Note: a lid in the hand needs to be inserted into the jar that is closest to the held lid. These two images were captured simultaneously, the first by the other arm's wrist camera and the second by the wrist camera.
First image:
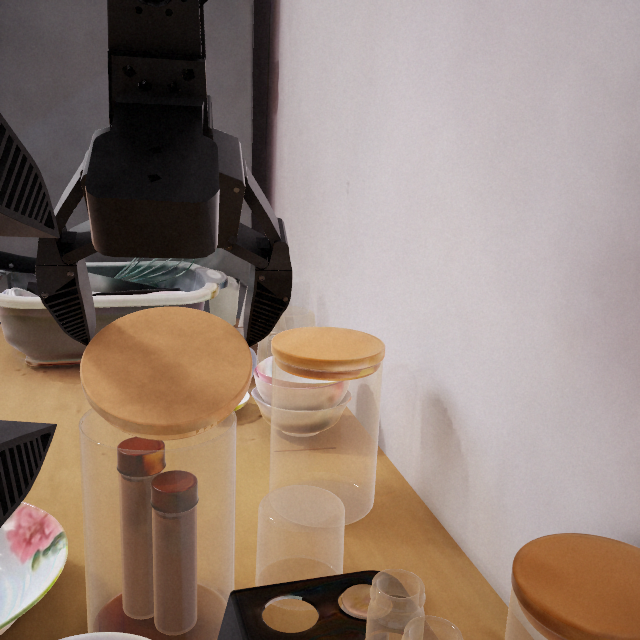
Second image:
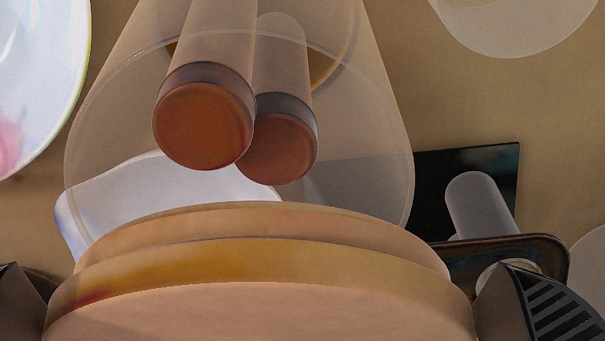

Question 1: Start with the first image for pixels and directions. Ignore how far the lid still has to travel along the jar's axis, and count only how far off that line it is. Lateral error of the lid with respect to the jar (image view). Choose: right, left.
Right
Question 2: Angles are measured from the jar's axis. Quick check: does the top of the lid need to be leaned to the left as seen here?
No.
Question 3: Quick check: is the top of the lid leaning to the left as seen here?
Yes.
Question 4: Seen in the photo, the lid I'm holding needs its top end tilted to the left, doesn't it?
No
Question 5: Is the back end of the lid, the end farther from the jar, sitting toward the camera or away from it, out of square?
Toward the camera
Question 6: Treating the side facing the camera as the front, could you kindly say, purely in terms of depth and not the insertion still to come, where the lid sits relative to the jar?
In front of it
